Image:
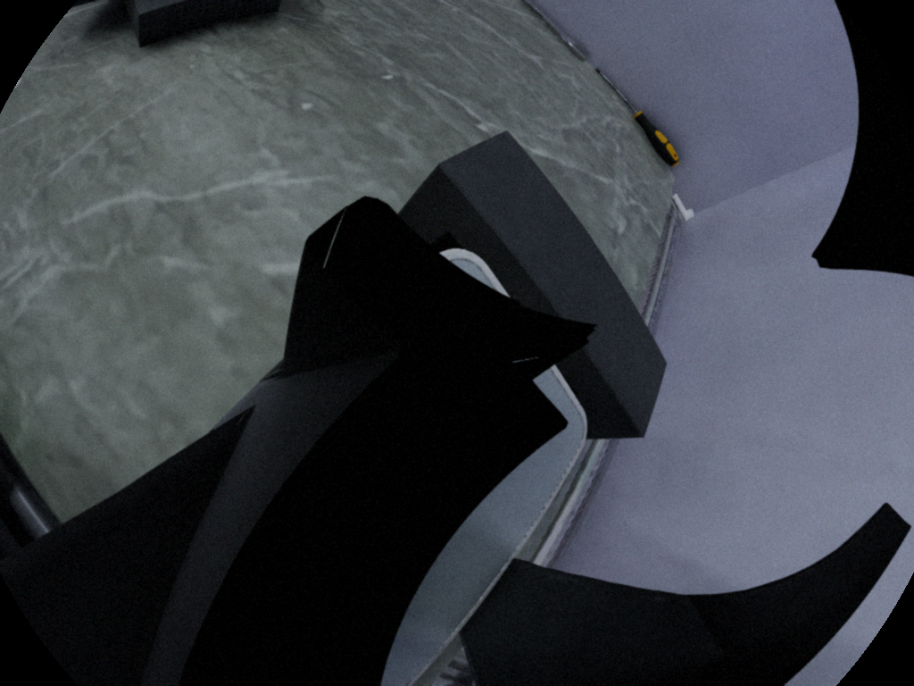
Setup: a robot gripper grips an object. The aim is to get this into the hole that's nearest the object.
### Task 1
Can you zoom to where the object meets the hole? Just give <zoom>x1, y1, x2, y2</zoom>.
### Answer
<zoom>350, 90, 760, 500</zoom>
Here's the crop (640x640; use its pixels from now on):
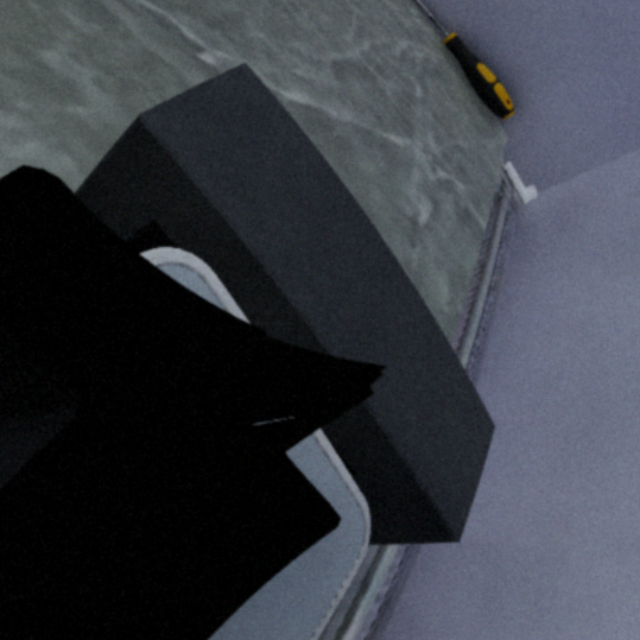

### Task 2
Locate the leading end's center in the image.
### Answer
(255, 399)

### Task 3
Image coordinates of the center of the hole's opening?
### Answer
(226, 368)

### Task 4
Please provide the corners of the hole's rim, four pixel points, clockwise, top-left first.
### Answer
(94, 264), (148, 214), (357, 475), (281, 484)

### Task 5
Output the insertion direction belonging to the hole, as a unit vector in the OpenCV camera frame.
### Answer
[0.56, -0.65, 0.51]

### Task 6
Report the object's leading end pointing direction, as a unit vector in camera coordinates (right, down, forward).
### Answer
[0.58, -0.71, 0.40]

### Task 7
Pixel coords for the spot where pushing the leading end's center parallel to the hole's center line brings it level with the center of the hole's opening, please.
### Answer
(293, 346)

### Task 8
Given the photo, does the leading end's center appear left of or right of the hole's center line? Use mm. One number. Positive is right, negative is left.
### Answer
8

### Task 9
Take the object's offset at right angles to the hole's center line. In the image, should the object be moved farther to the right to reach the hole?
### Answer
No

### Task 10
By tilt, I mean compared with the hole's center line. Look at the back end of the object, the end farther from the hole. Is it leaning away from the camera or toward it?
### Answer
Away

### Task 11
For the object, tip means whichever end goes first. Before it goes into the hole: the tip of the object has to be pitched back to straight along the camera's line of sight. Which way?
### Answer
Away from the lens

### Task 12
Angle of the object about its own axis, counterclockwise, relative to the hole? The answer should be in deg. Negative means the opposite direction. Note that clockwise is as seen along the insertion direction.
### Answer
-10

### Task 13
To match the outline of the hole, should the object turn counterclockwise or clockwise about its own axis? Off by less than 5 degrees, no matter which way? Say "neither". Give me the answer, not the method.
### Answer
counterclockwise

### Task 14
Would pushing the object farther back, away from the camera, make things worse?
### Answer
No

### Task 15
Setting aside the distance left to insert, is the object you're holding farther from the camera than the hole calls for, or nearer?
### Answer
Nearer
